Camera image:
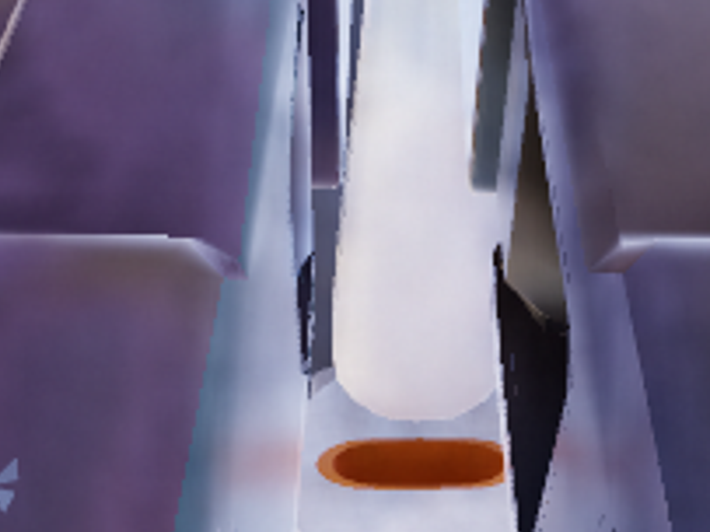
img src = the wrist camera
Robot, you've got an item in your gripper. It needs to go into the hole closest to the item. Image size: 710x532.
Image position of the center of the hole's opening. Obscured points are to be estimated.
[419, 463]
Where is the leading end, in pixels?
[418, 415]
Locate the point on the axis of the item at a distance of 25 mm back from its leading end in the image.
[424, 277]
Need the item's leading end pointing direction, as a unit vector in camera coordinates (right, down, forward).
[-0.03, 0.70, 0.71]
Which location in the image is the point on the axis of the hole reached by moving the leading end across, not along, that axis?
[420, 427]
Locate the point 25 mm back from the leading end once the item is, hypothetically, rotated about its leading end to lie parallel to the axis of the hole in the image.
[423, 277]
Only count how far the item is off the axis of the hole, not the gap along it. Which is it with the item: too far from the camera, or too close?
Too far from the camera, 1.8 mm.
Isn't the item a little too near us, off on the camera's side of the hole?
No
